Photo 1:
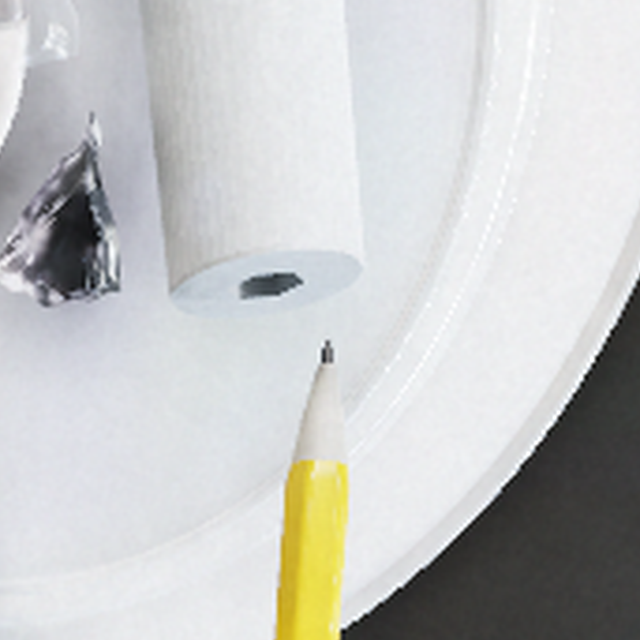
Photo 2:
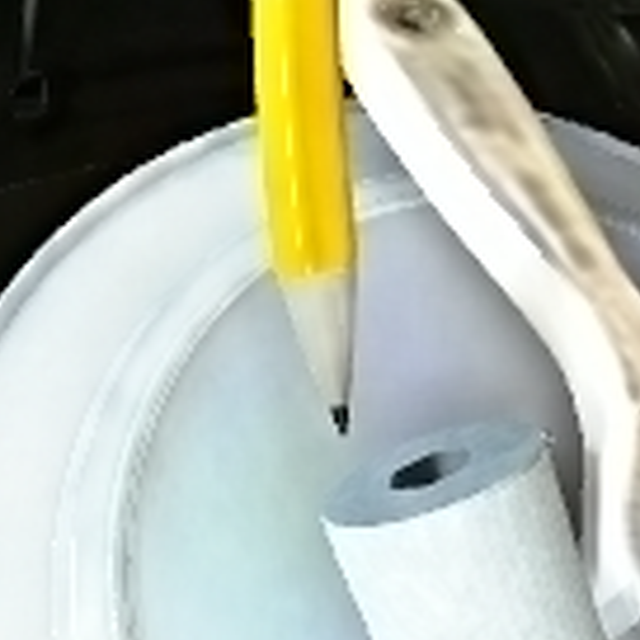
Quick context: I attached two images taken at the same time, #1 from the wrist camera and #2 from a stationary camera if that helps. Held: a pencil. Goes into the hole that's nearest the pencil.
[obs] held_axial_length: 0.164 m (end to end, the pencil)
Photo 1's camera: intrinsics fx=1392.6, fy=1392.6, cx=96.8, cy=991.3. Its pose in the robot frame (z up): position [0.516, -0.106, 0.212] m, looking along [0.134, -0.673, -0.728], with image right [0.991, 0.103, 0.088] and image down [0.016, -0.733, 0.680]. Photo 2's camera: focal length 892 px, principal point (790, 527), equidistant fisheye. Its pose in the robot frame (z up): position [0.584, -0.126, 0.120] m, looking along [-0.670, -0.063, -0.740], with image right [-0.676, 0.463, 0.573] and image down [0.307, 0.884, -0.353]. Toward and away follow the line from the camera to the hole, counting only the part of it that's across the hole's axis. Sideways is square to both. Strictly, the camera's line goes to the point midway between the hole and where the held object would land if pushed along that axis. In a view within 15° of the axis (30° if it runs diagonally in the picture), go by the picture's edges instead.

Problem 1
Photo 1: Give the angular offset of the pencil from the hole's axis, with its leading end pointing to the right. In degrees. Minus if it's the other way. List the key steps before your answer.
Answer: Leading end at (328, 340)
20 mm back along its center line: (314, 526)
If it were straight, that would be at (344, 524)
The difference has a component of 30.5 px to the left
At about 8.93 px/mm, that's 30.5 / 8.93 = 3.4 mm
Its tail end leans asin(3.4 / 20) = 10° that way, so its leading end points to the right
So: +10
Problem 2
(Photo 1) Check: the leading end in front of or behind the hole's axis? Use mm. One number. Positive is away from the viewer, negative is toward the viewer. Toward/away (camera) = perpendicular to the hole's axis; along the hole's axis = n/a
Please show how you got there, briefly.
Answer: Photo 1: leading end at (328, 340), hole at (266, 285)
Photo 2: leading end at (344, 434), hole at (429, 468)
Let g be the gap along the axis, d the offset away from photo 1's camera, and s the offset to the right in photo 1
s ≈ 6.3 mm
In photo 1 it looks 6.5 mm out along the axis: 0.96 g + 0.29 d - 0.01 s = 6.5
In photo 2 it looks -6.1 mm across the axis (right is positive): -0.6 d - 0.8 s = -6.1
Solving: g = 6.3 mm, d = 1.8 mm
So: +1.8
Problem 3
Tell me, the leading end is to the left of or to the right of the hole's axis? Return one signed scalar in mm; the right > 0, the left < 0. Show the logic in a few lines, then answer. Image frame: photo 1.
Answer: Leading end at (328, 340), hole at (266, 285)
Gap along the axis ≈ 6.3 mm
Pushed straight in, it lands at (323, 280)
Its miss has a component of 57.8 px to the right
Scale that way ≈ 9.2 px/mm
Offset = 57.8 / 9.2 = 6.3 mm
So: +6.3
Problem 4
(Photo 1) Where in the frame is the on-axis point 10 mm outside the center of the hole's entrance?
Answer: (275, 380)
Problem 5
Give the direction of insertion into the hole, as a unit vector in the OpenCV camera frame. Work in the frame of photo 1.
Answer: [-0.12, -0.98, -0.16]
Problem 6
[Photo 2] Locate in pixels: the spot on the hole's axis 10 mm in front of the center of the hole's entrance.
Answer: (395, 364)
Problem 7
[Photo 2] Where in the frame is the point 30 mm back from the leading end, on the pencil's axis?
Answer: (299, 78)
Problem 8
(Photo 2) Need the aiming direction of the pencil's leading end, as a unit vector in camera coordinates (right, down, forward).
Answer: [0.07, 0.94, 0.34]
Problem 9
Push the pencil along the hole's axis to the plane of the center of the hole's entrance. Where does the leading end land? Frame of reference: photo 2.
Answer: (368, 501)
